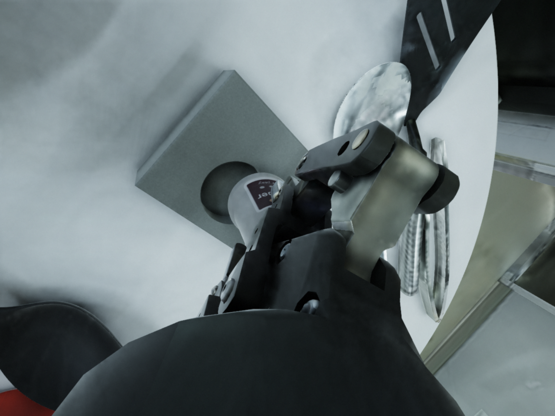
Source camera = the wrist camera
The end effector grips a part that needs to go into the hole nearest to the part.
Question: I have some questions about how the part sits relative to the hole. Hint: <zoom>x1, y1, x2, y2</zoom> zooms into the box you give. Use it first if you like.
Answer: <zoom>150, 80, 350, 280</zoom>
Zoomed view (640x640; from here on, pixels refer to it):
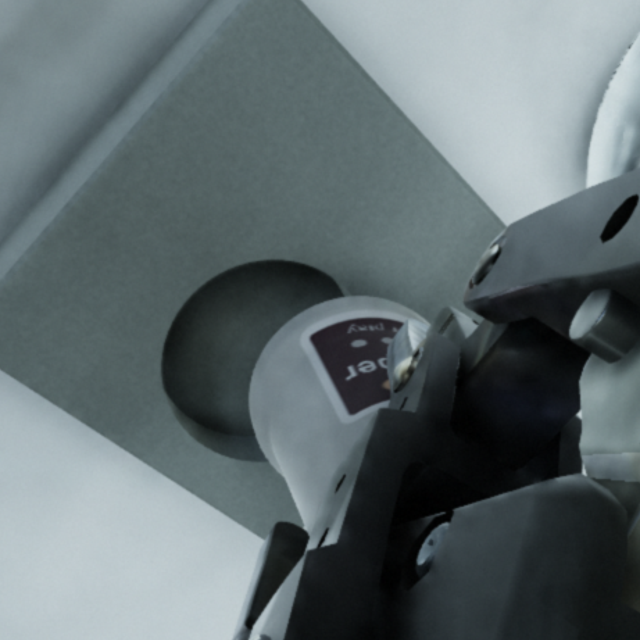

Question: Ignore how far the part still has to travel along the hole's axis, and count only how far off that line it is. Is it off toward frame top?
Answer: No

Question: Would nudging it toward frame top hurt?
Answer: No

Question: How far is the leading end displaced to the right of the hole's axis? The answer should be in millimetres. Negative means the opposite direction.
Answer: +15.6

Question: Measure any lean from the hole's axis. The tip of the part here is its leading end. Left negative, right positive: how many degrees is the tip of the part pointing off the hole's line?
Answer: 6°

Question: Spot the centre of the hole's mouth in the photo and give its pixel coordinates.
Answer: (271, 365)

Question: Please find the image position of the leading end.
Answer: (352, 393)

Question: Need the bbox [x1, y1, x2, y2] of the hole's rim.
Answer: [161, 259, 371, 461]

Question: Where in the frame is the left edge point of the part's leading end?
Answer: (247, 404)

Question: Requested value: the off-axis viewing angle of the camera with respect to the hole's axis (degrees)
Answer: 25°

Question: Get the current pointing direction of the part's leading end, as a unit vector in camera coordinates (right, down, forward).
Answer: [-0.26, -0.44, 0.86]

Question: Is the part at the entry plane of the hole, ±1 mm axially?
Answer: No

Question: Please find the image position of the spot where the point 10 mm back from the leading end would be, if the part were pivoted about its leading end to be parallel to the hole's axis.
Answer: (367, 410)

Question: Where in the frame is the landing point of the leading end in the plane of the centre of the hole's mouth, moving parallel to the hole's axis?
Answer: (339, 377)
